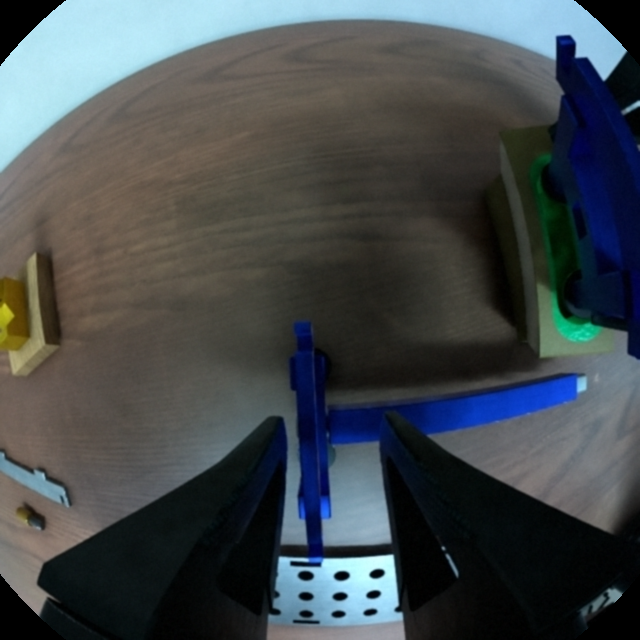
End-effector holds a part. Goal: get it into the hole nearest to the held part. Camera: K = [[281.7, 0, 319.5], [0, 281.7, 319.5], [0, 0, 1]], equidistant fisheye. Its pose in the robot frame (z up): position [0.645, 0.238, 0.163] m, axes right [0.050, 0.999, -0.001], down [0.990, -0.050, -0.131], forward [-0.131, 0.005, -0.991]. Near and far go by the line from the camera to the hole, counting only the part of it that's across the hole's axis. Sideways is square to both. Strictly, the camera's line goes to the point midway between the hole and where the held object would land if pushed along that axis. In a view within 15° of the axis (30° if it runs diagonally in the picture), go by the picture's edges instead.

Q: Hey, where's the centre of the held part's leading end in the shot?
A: [574, 237]
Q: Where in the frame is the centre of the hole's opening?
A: [572, 242]
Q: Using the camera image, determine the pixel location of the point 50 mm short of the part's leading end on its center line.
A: [605, 207]
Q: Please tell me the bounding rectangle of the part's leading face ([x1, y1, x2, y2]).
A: [540, 164, 602, 317]
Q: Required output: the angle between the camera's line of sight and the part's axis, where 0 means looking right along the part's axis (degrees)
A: 18°
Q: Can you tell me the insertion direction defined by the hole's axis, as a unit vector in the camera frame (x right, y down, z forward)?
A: [0.58, -0.07, 0.81]
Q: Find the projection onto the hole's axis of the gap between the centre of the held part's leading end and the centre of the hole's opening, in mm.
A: 4.0 mm
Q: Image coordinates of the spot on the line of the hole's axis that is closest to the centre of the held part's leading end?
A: [574, 241]
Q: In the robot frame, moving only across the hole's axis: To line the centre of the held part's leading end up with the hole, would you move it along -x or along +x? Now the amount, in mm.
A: +x, 1.8 mm
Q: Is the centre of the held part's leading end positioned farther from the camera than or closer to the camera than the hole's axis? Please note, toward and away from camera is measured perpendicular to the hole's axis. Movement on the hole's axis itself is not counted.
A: farther
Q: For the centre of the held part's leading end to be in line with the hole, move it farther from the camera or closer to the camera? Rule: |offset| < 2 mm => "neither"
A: neither
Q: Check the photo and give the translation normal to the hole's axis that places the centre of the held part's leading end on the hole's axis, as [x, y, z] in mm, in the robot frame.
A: [1.8, 0.0, -0.4]
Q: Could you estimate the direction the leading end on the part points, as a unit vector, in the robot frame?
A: [-0.15, 0.62, -0.77]
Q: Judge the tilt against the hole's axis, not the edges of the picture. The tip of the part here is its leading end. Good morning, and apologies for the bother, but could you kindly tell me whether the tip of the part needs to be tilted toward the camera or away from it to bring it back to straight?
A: Toward
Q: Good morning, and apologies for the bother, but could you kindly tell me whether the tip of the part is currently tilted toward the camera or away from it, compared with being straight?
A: Away
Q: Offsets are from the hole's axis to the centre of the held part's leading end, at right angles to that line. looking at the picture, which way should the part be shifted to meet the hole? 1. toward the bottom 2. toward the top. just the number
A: 1
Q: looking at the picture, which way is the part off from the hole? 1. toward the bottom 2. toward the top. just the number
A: 2
